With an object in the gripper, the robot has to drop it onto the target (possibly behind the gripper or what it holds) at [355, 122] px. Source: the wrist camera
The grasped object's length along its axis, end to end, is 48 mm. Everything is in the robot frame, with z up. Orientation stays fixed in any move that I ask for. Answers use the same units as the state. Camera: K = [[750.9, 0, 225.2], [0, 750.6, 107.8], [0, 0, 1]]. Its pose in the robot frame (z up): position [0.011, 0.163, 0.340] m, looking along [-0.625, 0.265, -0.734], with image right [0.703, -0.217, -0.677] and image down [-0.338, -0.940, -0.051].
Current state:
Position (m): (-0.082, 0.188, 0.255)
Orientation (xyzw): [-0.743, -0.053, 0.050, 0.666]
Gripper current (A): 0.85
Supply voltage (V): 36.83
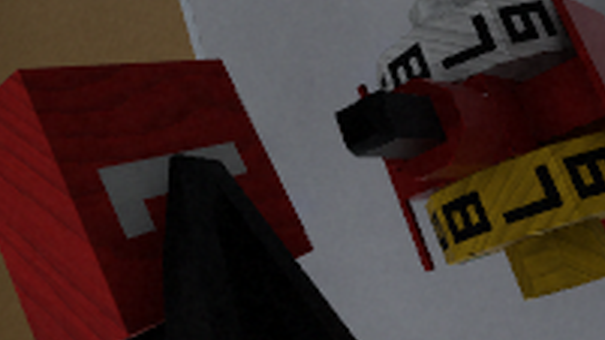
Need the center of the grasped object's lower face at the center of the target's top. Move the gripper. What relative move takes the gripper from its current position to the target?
(0.008, 0.009, -0.036)
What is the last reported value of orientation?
[-0.743, -0.053, 0.050, 0.666]
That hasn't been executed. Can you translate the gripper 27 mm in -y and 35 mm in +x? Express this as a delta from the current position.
(0.035, -0.027, 0.000)
